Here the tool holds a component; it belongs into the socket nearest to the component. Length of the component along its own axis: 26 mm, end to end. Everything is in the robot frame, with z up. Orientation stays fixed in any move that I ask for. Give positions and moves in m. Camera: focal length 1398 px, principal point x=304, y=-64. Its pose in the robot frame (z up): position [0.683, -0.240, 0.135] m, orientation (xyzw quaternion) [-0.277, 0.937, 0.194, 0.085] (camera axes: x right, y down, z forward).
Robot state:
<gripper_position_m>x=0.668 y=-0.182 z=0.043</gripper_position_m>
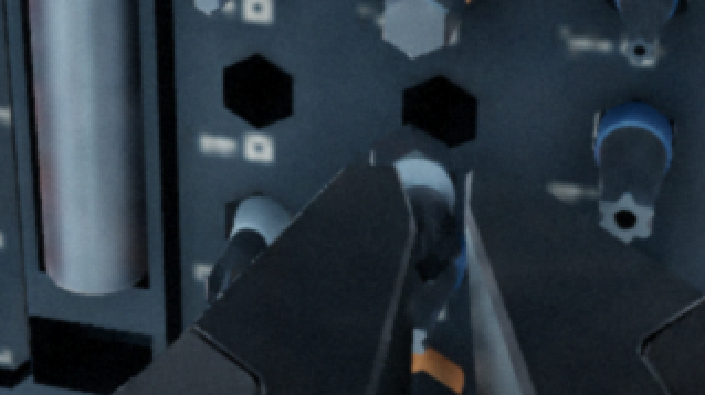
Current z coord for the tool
0.043 m
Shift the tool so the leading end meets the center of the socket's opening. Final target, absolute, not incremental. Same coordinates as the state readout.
x=0.667 y=-0.181 z=0.029
